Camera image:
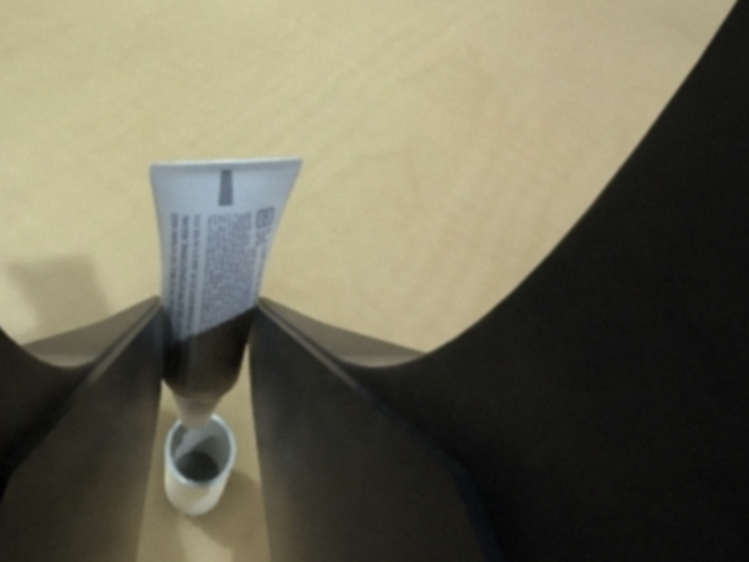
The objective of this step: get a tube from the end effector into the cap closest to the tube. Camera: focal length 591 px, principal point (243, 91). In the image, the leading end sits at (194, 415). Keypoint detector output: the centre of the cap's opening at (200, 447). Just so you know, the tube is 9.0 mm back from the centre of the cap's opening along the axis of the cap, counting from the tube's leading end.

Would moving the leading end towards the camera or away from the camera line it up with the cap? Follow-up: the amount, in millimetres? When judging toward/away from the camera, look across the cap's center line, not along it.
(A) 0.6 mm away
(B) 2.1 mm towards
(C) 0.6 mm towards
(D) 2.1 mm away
B
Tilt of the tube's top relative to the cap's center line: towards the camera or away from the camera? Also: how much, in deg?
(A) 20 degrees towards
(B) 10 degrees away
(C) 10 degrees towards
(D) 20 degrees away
B
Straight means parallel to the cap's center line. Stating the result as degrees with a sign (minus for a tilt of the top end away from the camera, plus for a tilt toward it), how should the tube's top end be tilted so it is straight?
+10°
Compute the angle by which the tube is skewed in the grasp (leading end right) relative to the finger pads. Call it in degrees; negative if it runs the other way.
-3
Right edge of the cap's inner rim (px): (230, 454)
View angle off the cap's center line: 21 degrees
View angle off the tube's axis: 34 degrees
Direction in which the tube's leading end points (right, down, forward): [-0.12, 0.88, 0.46]
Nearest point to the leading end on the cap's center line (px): (204, 429)
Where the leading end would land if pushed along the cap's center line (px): (191, 434)
